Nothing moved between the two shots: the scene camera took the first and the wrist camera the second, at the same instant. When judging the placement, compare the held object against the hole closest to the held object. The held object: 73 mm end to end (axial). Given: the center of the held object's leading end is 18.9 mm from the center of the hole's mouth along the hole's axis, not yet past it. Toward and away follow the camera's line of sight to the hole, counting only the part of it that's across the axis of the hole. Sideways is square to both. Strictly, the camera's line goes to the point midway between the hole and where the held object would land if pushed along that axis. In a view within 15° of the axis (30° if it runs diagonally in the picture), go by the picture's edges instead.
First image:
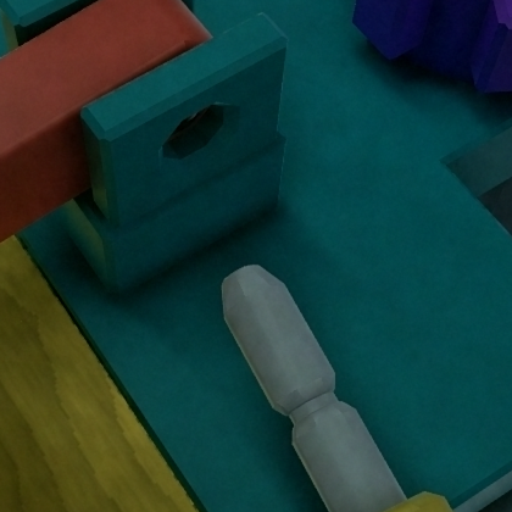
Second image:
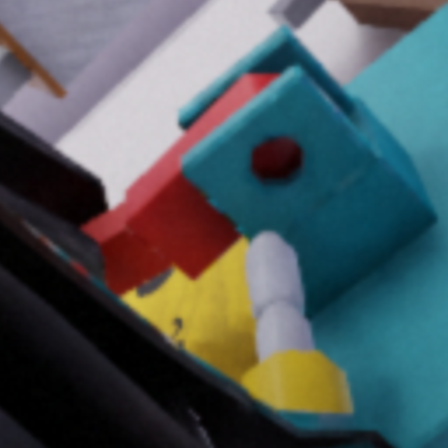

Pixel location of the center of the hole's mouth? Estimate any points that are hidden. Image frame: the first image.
[199, 138]
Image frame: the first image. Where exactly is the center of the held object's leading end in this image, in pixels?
[238, 274]
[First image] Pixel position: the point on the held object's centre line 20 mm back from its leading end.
[317, 416]
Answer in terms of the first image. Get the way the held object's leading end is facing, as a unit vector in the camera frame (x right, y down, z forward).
[-0.43, -0.85, 0.31]
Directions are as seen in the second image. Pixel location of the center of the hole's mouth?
[278, 165]
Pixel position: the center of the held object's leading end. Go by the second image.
[267, 243]
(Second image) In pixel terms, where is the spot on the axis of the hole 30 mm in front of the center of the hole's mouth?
[295, 247]
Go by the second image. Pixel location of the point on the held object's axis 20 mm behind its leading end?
[281, 323]
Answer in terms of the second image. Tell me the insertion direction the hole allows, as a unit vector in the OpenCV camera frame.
[-0.08, -0.41, 0.91]
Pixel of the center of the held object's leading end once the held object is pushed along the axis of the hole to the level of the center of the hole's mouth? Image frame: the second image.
[258, 192]
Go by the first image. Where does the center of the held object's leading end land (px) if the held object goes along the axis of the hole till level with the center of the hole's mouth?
[159, 167]
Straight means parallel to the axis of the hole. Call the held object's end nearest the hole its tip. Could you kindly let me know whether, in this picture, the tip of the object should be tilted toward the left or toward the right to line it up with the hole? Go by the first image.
The tip should be tilted toward the left.
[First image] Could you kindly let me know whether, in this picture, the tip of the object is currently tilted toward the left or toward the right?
The tip is tilted toward the right.
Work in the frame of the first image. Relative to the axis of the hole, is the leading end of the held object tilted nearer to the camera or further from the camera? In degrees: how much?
6 deg nearer
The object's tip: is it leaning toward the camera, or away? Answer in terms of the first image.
toward
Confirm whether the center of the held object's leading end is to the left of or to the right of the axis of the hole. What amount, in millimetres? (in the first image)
6.4 mm left
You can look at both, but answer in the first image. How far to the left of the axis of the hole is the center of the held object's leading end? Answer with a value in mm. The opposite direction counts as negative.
6.4
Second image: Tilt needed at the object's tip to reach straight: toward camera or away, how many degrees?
Away, 10°
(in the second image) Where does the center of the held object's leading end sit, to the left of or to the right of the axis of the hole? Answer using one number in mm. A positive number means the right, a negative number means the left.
-4.4
